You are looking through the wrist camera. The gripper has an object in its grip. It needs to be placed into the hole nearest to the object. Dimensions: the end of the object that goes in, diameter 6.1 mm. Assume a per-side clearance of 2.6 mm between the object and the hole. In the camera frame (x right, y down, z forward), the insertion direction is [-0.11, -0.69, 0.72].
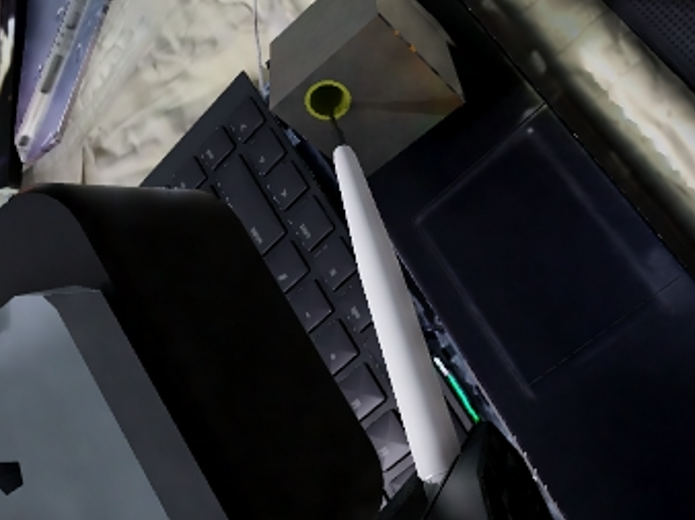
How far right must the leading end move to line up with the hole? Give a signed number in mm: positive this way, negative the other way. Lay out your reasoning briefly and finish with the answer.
Leading end at [329, 108], hole at [328, 100]
Gap along the axis ≈ 1.6 mm
Pushed straight in, it lands at [329, 105]
Its miss has a component of 0.6 px right
Scale that way ≈ 3.28 px/mm
Offset = 0.6 / 3.28 = 0.2 mm
=> -0.2
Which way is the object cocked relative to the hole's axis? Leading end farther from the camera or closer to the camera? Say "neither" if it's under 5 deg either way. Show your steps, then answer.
If it were straight, the object would be seen about 33° from end-on
It's seen about 42° from end-on
Its tail end leans 42 - 33 = 9° farther from the camera, so its leading end points closer to the camera
=> Closer
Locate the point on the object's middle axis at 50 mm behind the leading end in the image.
[367, 231]
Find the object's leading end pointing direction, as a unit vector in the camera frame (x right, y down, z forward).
[-0.25, -0.76, 0.59]
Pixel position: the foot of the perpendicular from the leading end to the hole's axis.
[328, 103]
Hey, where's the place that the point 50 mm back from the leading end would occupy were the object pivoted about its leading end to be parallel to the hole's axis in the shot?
[338, 215]
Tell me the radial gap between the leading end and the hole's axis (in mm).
1.7 mm
